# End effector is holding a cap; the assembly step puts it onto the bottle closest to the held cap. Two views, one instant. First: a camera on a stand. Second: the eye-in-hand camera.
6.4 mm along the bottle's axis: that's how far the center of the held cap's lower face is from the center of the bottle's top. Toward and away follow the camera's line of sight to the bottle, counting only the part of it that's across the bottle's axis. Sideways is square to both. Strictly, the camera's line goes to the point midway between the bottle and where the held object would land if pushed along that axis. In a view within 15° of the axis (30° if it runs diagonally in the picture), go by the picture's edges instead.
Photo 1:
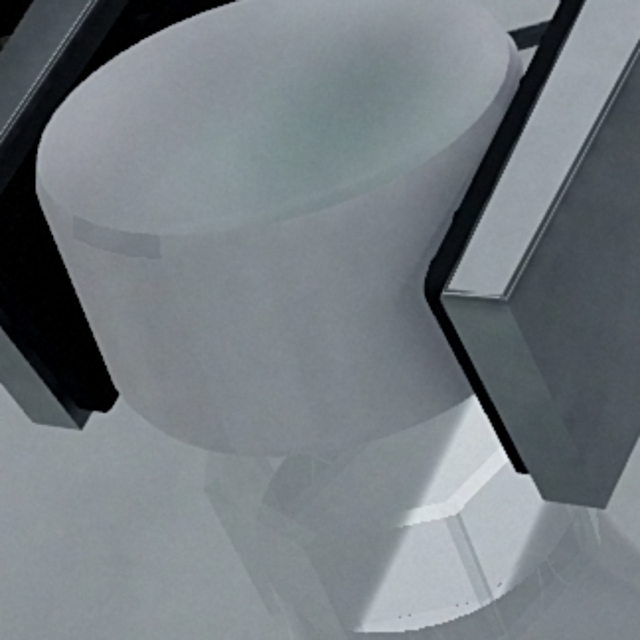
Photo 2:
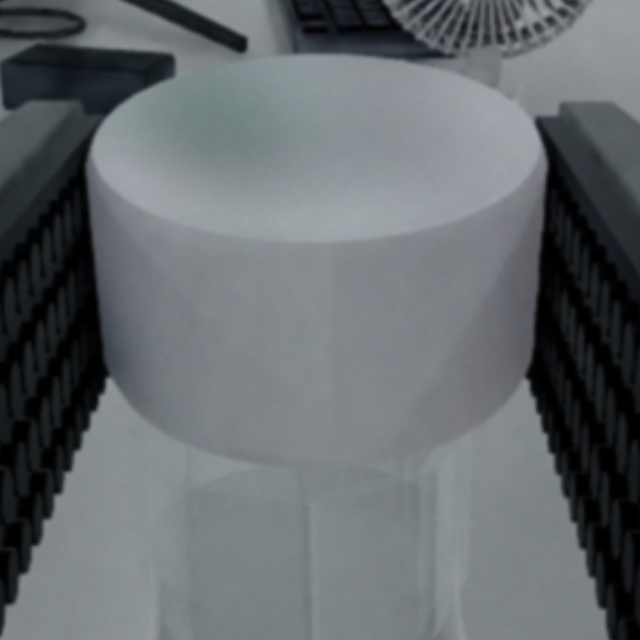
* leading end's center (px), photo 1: (343, 316)
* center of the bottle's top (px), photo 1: (379, 396)
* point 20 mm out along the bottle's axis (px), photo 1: (290, 191)
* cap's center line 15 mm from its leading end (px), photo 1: (286, 140)
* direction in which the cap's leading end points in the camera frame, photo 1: [0.19, 0.79, 0.58]
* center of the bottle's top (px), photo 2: (299, 420)
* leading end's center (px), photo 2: (318, 356)
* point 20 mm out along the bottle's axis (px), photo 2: (295, 183)
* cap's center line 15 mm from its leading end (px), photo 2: (316, 181)
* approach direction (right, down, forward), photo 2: [0.01, 0.89, 0.45]
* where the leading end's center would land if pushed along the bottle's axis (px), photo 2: (319, 429)
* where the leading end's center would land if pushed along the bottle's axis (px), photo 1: (369, 377)
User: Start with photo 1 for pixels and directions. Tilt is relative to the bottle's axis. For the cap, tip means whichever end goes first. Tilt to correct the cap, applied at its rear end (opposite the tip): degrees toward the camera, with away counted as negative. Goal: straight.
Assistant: 6°
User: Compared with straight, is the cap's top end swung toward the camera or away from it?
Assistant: The top end is swung away from the camera.
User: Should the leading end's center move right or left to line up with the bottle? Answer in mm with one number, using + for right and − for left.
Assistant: 0.1
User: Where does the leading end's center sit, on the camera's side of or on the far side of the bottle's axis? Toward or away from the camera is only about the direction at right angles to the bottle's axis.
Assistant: far side
